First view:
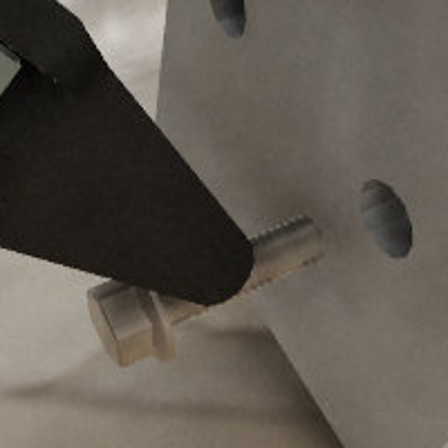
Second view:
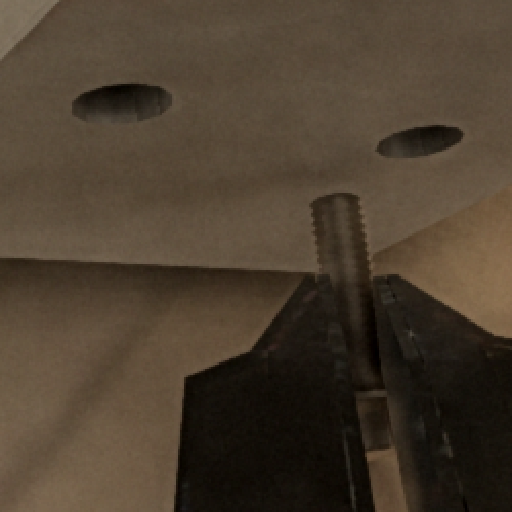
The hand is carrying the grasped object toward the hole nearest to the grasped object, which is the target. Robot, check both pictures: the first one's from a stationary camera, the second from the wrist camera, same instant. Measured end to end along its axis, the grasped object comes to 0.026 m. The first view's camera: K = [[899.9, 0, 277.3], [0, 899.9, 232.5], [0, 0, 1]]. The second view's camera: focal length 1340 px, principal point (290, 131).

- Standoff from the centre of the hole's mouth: 3.6 mm
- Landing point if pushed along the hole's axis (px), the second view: (330, 167)
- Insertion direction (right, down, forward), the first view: [0.84, -0.35, 0.41]
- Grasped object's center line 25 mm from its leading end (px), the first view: (115, 322)
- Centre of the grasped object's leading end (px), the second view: (335, 199)
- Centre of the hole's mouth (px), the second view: (419, 142)
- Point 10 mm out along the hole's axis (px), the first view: (307, 253)
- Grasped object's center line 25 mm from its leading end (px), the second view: (370, 440)
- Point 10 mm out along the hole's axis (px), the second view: (436, 234)
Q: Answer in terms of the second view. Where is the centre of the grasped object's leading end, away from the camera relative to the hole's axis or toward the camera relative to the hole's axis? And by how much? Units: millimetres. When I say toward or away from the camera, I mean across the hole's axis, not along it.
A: Away, 3.0 mm
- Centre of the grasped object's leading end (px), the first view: (314, 236)
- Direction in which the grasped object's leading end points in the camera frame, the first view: [0.85, -0.36, 0.40]
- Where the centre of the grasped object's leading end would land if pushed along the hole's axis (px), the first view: (340, 225)
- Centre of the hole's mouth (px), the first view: (385, 219)
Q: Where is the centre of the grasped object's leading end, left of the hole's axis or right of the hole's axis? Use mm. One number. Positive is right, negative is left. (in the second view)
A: -9.6
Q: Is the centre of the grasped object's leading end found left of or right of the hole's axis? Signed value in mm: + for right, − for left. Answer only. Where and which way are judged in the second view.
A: -9.6
